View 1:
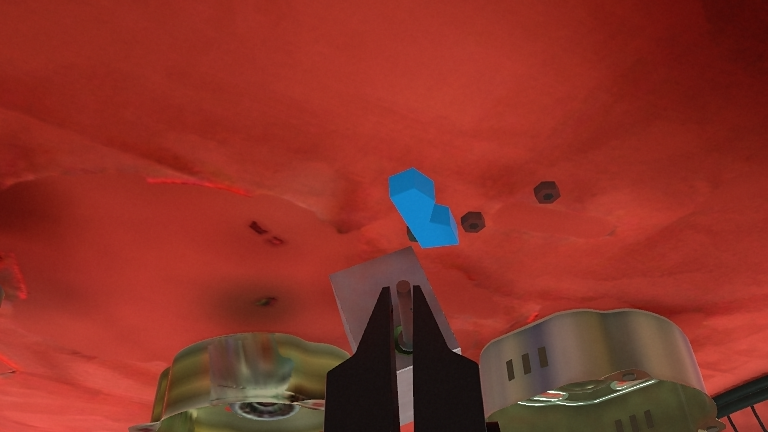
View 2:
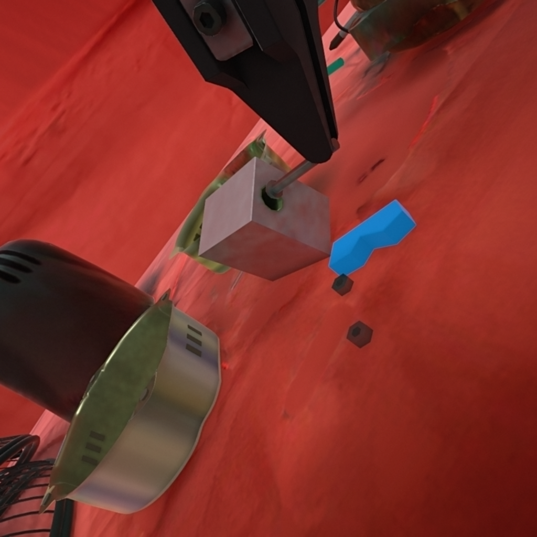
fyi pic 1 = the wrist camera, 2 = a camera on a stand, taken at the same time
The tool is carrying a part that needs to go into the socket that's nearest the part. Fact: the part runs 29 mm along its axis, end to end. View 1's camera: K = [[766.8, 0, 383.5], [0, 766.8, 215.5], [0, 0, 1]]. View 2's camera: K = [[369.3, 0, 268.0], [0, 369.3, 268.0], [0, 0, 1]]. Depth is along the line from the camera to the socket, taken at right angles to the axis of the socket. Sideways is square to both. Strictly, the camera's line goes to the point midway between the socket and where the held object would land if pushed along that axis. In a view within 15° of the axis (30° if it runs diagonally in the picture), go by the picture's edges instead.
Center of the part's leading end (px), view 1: x=410, y=342
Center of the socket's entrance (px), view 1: x=407, y=339
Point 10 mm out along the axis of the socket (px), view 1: x=404, y=320
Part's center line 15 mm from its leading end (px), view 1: x=406, y=314
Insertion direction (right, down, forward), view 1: [0.10, 0.60, 0.79]
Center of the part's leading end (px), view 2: x=270, y=192
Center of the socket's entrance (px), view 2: x=272, y=198
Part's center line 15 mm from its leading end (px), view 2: x=301, y=169
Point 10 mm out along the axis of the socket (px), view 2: x=292, y=184
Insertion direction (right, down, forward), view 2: [-0.62, 0.30, 0.73]
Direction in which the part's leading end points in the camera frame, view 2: [-0.60, 0.30, 0.75]
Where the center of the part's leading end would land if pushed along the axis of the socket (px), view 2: x=266, y=195
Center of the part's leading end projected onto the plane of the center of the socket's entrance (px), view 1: x=410, y=346
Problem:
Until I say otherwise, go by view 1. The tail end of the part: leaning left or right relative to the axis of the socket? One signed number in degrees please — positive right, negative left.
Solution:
1
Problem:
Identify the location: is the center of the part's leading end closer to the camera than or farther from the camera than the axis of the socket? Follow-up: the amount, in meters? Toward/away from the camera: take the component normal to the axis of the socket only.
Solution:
0.002 m closer
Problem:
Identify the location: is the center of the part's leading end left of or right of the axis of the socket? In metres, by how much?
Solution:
0.000 m
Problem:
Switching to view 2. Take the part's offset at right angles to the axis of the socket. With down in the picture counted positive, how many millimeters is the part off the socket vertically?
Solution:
-2 mm
